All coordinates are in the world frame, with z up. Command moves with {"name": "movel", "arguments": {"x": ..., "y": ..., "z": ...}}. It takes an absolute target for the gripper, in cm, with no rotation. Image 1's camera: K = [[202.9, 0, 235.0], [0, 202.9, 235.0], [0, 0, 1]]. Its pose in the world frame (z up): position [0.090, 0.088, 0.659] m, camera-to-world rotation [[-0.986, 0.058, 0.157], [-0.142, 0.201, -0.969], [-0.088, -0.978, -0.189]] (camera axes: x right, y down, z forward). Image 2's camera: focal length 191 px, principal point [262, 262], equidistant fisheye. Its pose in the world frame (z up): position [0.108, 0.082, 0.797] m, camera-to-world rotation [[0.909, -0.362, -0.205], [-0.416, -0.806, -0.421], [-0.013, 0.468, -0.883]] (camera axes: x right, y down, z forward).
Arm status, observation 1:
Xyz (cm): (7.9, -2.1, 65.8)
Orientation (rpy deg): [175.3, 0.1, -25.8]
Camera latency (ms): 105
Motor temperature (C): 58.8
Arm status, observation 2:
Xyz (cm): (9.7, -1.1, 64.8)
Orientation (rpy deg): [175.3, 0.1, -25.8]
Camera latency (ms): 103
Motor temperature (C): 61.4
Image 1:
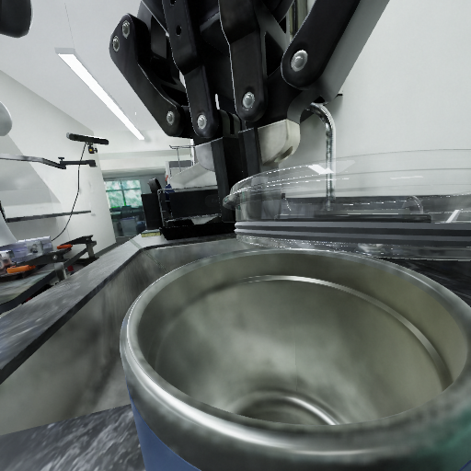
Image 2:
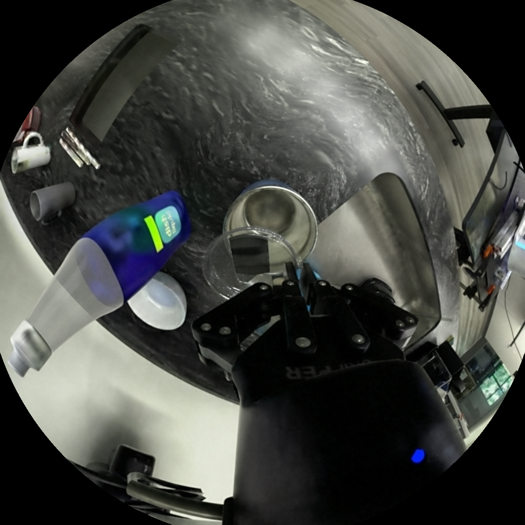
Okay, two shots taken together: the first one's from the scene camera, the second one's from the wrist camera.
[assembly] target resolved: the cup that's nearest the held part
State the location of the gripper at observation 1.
(7.9, -2.1, 65.8)

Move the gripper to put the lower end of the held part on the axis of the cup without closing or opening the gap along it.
{"name": "movel", "arguments": {"x": 12.3, "y": 0.6, "z": 64.8}}
